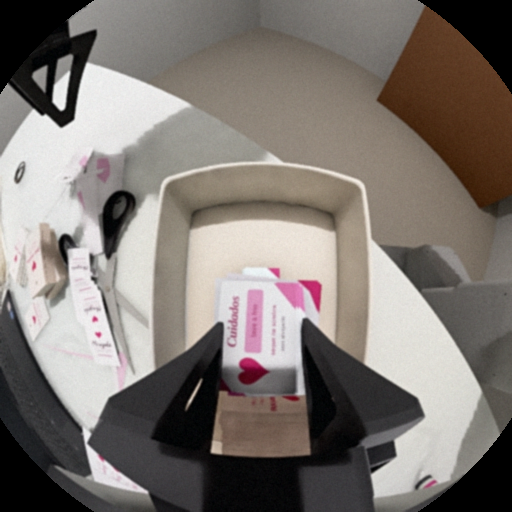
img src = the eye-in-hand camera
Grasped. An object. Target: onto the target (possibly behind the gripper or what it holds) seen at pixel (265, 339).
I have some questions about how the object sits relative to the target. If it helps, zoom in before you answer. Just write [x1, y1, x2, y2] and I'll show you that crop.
[170, 180, 430, 440]
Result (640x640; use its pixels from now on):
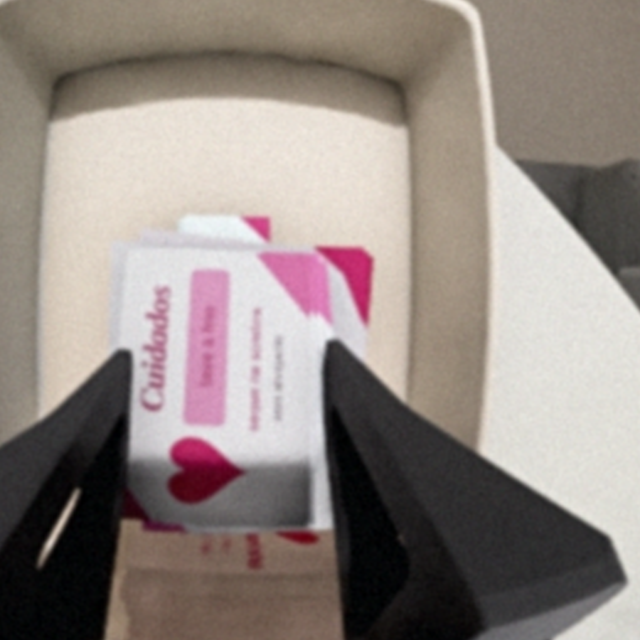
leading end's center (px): (240, 393)
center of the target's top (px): (234, 393)
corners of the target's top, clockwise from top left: (110, 239), (366, 245), (348, 520), (108, 514)
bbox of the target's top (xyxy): [108, 239, 366, 520]
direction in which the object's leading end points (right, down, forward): [0.06, 0.46, 0.89]

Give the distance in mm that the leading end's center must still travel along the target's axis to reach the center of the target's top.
Hard to tell when looking along the axis: roughly 12 to 27 mm. A side view would settle it.
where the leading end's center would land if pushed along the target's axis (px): (238, 373)

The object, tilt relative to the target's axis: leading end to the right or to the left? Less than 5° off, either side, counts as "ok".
ok

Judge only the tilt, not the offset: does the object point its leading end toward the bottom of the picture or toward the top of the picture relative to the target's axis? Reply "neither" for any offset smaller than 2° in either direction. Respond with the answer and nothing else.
down

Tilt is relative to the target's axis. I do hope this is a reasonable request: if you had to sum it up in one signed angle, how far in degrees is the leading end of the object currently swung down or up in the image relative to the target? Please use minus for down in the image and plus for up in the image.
-19°

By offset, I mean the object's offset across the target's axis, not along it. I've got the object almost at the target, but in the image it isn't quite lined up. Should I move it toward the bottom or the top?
bottom

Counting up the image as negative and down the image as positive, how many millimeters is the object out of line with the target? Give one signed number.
-5.7 mm
